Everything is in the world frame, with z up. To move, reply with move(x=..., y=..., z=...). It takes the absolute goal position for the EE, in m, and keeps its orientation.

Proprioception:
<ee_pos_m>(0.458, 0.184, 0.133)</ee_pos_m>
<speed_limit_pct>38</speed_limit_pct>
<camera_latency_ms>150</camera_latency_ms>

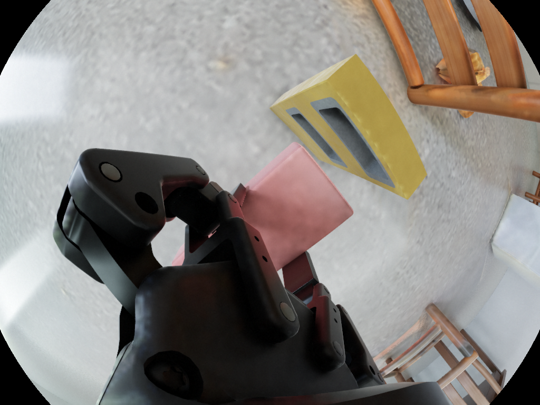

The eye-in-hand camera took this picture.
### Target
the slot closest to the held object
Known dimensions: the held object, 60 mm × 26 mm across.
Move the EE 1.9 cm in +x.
move(x=0.477, y=0.184, z=0.133)
